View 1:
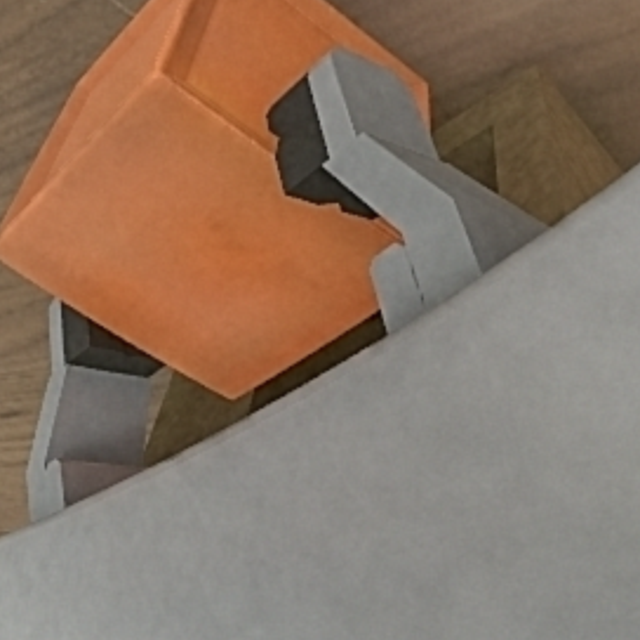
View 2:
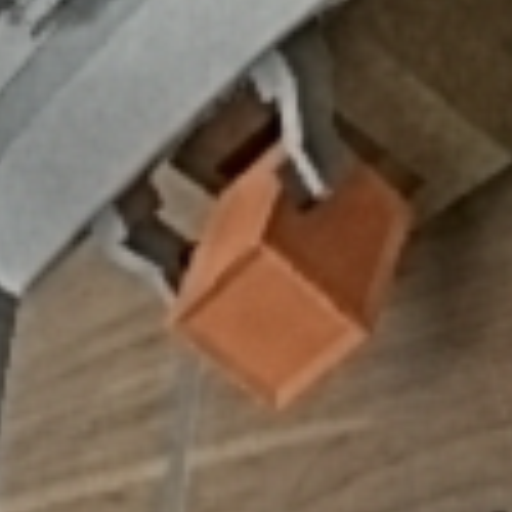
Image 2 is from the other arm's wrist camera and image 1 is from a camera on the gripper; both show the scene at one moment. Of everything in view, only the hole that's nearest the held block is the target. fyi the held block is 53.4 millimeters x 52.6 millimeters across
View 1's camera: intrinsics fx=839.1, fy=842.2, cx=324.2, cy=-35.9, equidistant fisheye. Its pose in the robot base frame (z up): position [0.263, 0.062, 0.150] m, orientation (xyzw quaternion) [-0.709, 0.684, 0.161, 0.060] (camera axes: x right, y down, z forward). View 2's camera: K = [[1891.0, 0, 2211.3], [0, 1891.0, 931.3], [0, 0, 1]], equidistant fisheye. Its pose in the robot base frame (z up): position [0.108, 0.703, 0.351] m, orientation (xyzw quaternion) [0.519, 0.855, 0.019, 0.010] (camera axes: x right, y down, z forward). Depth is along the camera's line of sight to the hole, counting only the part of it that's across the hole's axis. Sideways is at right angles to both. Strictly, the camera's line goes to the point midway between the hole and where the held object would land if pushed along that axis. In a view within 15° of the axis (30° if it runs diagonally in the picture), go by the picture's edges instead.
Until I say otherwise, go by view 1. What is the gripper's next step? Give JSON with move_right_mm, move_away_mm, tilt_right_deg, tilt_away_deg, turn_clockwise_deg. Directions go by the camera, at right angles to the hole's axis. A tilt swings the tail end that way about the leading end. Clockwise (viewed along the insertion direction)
{"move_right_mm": 0.2, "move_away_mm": -2.4, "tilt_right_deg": 9, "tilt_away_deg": 1, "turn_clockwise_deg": -1}
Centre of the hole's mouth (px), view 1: (375, 277)
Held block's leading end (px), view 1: (335, 241)
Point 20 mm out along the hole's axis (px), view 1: (308, 212)
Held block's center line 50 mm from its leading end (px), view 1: (123, 92)
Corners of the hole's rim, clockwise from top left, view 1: (290, 248), (492, 123), (507, 317), (241, 439)
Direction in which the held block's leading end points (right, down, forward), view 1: [0.75, 0.62, 0.24]
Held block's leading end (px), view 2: (315, 202)
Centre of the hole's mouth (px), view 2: (318, 174)
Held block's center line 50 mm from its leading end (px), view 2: (270, 320)
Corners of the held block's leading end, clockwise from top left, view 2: (216, 197), (312, 110), (416, 209), (319, 288)
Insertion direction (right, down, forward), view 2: [-0.19, -0.95, 0.25]
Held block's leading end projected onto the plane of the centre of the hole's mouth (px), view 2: (324, 175)
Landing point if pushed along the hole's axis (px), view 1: (370, 274)
